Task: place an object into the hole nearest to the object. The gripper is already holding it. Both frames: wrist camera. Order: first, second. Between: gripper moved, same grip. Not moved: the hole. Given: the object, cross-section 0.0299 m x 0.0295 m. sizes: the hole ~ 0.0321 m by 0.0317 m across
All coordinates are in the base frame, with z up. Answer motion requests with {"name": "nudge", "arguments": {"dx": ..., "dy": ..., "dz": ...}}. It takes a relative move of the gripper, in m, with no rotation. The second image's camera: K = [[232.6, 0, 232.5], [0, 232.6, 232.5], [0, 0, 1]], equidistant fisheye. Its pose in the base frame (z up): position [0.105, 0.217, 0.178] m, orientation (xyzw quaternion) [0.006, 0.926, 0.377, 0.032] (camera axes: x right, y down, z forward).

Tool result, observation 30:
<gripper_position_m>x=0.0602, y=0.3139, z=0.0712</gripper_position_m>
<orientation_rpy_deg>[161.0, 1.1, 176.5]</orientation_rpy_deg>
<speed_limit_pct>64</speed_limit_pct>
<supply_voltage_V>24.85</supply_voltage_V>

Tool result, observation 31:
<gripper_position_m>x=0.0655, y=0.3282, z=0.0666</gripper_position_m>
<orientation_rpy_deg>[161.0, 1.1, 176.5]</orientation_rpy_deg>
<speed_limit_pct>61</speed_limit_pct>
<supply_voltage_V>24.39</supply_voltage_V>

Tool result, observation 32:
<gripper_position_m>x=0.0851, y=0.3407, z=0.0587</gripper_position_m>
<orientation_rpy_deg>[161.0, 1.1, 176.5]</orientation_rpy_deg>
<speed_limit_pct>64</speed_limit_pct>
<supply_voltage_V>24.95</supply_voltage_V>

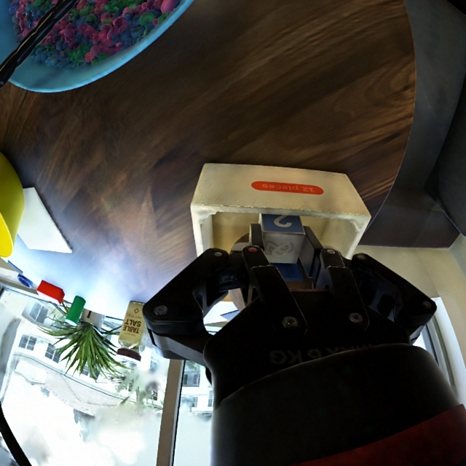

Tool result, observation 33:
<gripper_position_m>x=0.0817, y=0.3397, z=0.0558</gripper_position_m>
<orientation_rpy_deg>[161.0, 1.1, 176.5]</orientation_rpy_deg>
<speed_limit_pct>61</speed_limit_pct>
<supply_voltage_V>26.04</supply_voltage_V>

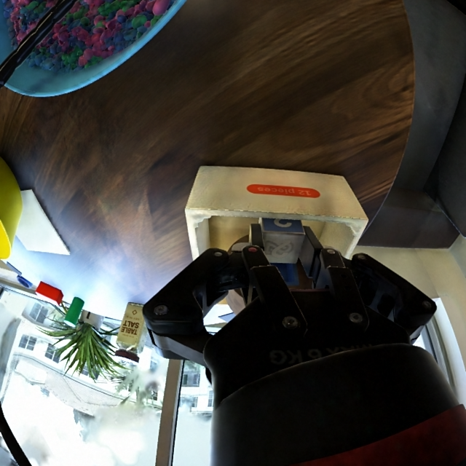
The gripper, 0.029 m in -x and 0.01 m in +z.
{"name": "nudge", "arguments": {"dx": -0.0290, "dy": 0.0000, "dz": 0.0100}}

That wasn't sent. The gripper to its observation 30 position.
{"name": "nudge", "arguments": {"dx": -0.0215, "dy": -0.0258, "dz": 0.0154}}
